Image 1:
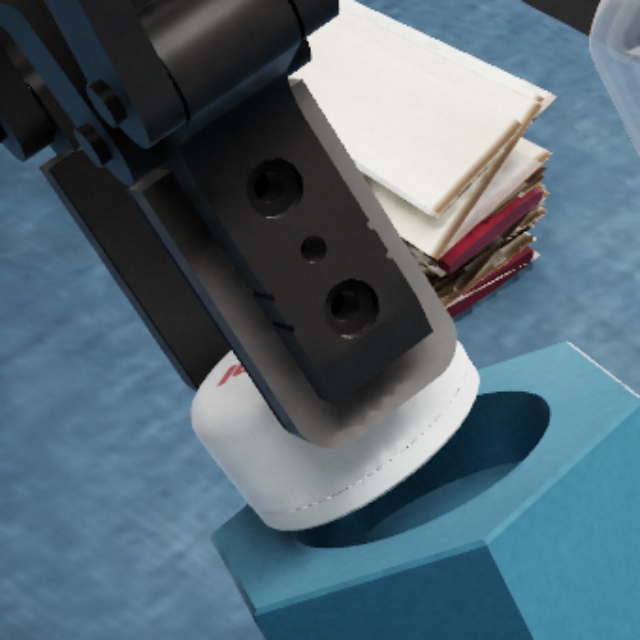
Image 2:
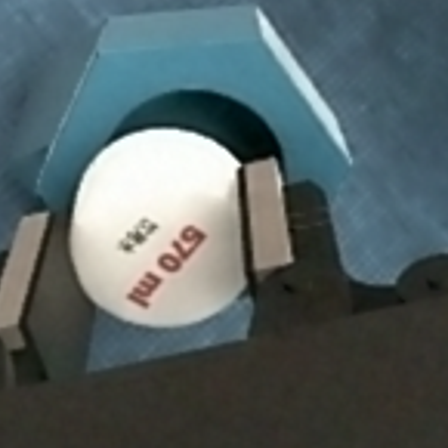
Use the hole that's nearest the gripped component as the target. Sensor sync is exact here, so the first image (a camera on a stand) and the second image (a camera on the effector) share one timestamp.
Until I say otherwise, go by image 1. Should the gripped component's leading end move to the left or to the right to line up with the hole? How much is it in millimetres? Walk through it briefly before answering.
Leading end at [371, 449], hole at [419, 467]
Gap along the axis ≈ 3.0 mm
Pushed straight in, it lands at [382, 470]
Its miss has a component of 34.4 px to the left
Scale that way ≈ 8.23 px/mm
Offset = 34.4 / 8.23 = 4.2 mm
Answer: 4.2 mm right
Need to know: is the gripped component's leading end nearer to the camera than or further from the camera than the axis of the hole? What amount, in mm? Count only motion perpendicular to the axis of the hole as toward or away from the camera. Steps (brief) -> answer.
Image 1: leading end at [371, 449], hole at [419, 467]
Image 2: leading end at [165, 205], hole at [192, 178]
Let g be the gap along the axis, d the offset away from image 1's camera, and s the offset to the right in image 1
s ≈ -4.2 mm
In image 1 it looks 4.6 mm out along the axis: 0.94 g + 0.35 d = 4.6
In image 2 it looks -4.9 mm across the axis (right is positive): -1.0 d - 0.01 s = -4.9
Solving: g = 3.1 mm, d = 4.9 mm
Answer: 4.9 mm further
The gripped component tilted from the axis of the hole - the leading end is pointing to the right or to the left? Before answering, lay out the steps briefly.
Leading end at [371, 449]
10 mm back along its center line: [326, 386]
If it were straight, that would be at [336, 380]
The difference has a component of 12.0 px to the left
At about 8.28 px/mm, that's 12.0 / 8.28 = 1.4 mm
Its back end leans asin(1.4 / 10) = 8° that way, so its leading end points to the right
Answer: right
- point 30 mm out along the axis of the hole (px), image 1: [312, 253]
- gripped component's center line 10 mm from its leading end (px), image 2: [163, 234]
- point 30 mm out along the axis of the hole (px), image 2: [192, 246]
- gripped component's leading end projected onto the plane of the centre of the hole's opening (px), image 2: [166, 199]
